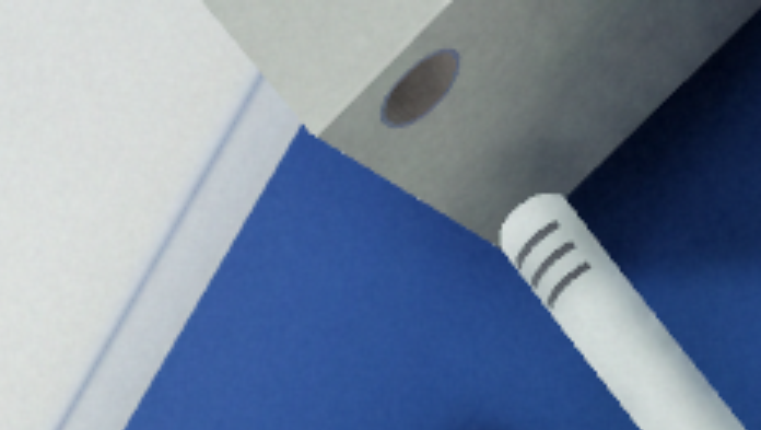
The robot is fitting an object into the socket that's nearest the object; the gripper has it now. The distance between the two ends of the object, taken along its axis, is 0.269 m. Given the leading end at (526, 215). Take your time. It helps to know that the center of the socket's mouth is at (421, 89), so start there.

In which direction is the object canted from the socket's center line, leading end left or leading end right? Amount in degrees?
1° right
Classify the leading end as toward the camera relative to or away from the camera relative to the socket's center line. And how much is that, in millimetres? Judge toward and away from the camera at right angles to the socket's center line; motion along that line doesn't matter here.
3.5 mm toward
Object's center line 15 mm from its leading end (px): (618, 326)
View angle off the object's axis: 63°
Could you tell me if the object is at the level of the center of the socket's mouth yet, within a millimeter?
No
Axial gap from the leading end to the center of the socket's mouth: 19.5 mm
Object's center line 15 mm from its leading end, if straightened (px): (620, 326)
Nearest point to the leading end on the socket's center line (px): (538, 226)
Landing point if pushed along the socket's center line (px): (408, 75)
